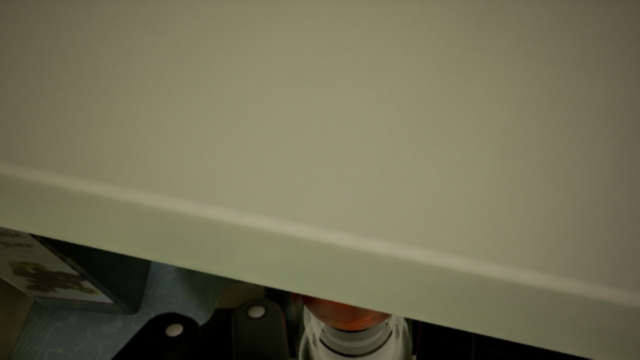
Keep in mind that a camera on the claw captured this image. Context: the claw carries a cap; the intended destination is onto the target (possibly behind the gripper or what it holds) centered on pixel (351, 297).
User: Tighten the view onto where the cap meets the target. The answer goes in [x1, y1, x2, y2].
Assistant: [230, 160, 420, 350]
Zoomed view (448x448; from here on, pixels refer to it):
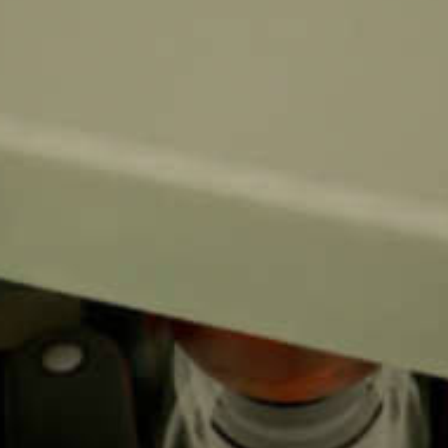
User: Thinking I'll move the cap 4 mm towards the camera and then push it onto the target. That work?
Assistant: Yes. It's already straight, so go ahead.
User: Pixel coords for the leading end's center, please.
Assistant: (288, 274)
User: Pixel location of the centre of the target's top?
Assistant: (287, 323)
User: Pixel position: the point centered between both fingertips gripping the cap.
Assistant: (286, 185)
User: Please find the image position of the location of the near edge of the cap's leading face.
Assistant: (301, 402)
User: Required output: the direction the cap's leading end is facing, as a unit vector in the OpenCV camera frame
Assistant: [0.06, 0.48, 0.88]
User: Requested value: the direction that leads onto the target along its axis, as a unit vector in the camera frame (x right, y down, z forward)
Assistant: [0.07, 0.46, 0.89]
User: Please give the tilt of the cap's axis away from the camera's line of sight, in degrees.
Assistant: 20.4
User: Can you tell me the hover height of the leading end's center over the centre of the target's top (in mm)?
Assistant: 6
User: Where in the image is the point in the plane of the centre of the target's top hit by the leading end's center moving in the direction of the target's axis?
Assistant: (289, 291)
